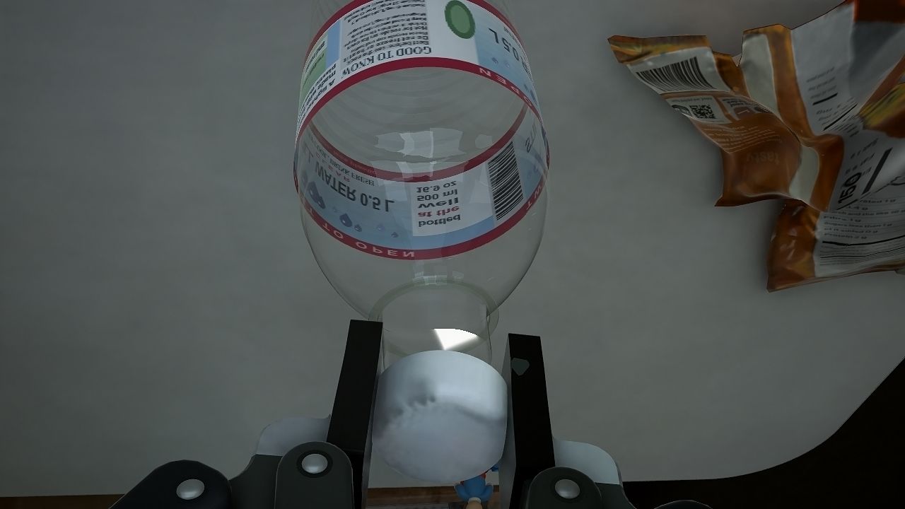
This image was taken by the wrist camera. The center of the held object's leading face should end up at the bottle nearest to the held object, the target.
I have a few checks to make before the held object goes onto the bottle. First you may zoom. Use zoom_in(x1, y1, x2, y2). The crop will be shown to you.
zoom_in(370, 300, 560, 490)
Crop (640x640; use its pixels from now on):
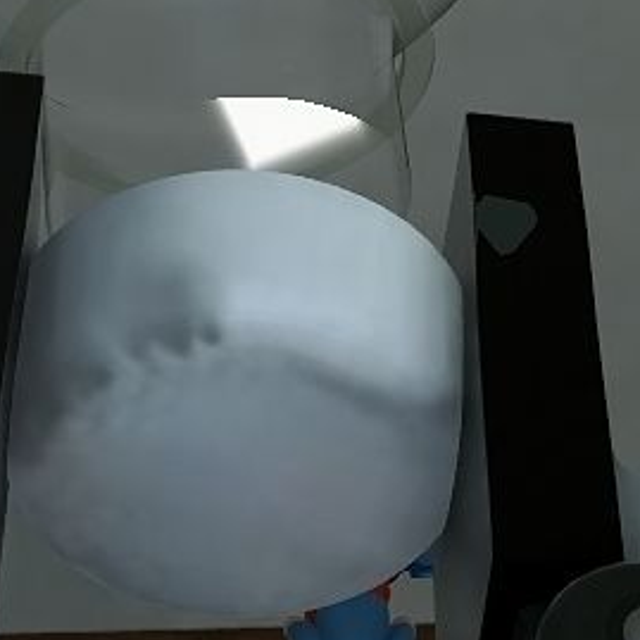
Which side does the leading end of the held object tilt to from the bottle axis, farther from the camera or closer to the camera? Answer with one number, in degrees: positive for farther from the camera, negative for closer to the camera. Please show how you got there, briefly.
If it were straight, the held object would be seen about 58° from end-on
It's seen about 47° from end-on
Its rear end leans 58 - 47 = 11° closer to the camera, so its leading end points farther from the camera
Final answer: 11
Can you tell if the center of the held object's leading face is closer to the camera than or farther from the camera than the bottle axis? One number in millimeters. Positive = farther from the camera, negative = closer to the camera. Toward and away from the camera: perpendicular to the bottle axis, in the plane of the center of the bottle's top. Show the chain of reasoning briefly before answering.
Leading end at (240, 332), bottle at (229, 208)
Gap along the axis ≈ 4.3 mm
Pushed straight on, it lands at (234, 274)
Its miss has a component of 66.3 px farther from the camera
Scale that way ≈ 9.13 px/mm
Offset = 66.3 / 9.13 = 7.3 mm
Final answer: 7.3
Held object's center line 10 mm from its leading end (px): (236, 458)
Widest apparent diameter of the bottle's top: 371 px
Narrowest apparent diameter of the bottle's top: 213 px
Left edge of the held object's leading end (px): (12, 340)
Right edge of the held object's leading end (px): (471, 325)
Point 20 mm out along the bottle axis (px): (259, 504)
